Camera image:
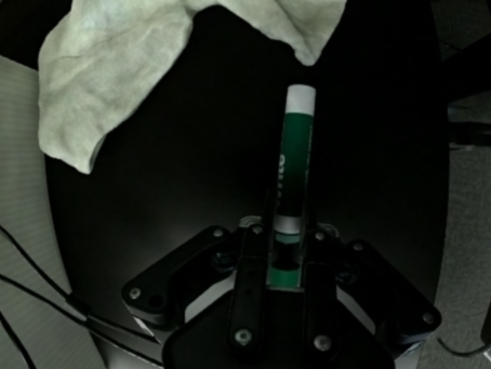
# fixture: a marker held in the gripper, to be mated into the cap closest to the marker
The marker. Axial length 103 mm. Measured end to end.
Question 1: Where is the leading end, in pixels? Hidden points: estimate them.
(286, 244)

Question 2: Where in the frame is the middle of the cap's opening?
(285, 265)

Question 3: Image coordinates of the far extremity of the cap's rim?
(285, 260)

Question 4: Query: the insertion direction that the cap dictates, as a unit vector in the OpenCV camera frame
[-0.09, 0.99, 0.14]

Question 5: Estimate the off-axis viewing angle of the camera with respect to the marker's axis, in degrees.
72 deg

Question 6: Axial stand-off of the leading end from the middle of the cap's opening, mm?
15 mm

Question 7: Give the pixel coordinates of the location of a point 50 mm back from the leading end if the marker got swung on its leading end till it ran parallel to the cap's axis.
(293, 169)

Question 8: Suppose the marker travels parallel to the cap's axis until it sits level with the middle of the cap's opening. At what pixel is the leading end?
(284, 265)

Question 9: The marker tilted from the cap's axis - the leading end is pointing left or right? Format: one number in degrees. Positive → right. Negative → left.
-1

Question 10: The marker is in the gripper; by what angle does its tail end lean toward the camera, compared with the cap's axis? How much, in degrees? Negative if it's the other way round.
0
